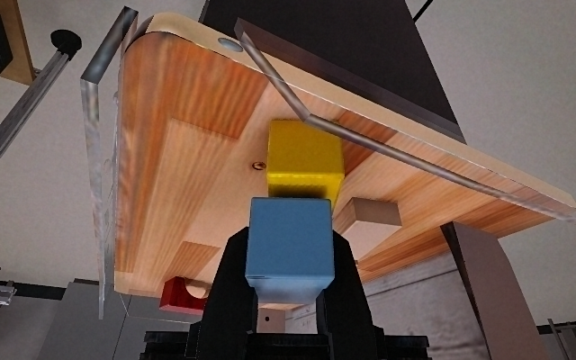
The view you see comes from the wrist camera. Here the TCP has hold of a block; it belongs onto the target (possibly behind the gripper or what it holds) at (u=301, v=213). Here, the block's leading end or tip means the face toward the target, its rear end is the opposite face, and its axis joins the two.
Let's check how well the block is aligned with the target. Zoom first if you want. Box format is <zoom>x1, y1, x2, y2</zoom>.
<zoom>160, 120, 390, 350</zoom>
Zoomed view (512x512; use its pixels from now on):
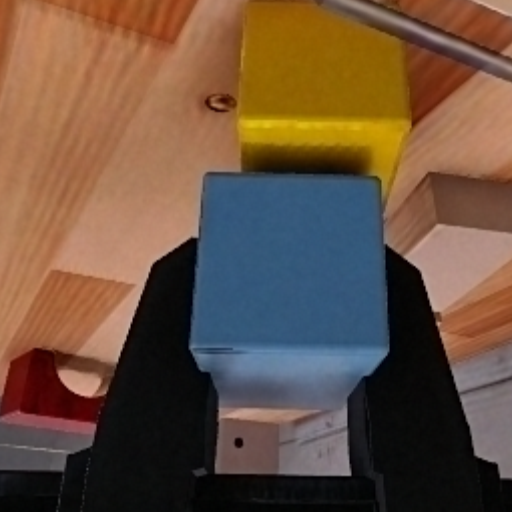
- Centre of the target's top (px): [315, 209]
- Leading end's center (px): [286, 237]
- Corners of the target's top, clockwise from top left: [235, 121], [415, 125], [369, 269], [246, 266]
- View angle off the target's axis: 63°
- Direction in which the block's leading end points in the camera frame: [0.01, -0.87, 0.50]
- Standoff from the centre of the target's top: 4 mm
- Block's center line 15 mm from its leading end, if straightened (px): [285, 310]
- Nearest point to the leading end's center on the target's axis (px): [315, 227]
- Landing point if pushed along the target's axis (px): [287, 220]
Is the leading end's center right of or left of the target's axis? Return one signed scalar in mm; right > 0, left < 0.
-6
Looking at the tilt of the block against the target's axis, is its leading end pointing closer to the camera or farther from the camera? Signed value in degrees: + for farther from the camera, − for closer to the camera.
-4
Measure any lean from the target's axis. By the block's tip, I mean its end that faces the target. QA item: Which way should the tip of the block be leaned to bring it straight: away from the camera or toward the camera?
The tip should be leaned 4° away from the camera.
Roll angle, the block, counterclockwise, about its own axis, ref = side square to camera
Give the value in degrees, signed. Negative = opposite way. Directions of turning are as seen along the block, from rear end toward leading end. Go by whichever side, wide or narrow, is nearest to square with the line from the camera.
-2
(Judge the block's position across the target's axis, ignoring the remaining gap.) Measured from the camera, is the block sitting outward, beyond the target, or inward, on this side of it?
Outward
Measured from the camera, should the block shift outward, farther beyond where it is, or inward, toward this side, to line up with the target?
Inward
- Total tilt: 4°
